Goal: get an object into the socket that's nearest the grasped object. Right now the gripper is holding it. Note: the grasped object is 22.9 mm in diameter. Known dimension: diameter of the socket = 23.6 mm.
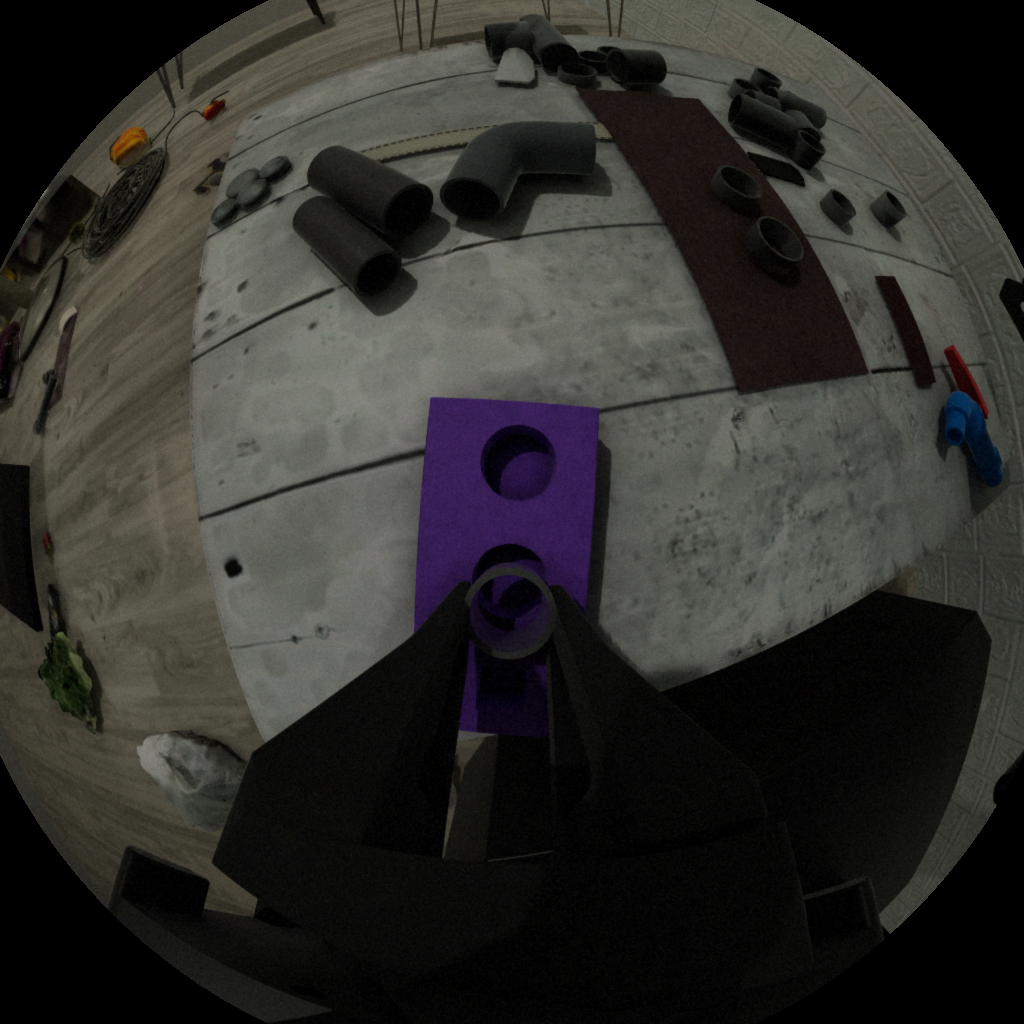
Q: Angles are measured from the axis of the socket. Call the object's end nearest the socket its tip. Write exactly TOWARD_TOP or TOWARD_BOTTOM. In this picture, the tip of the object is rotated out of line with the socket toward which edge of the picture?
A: TOWARD_BOTTOM
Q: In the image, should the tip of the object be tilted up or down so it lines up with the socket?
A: up
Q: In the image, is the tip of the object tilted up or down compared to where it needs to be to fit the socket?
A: down
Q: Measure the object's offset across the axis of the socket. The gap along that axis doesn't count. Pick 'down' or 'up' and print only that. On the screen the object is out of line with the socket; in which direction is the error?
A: down
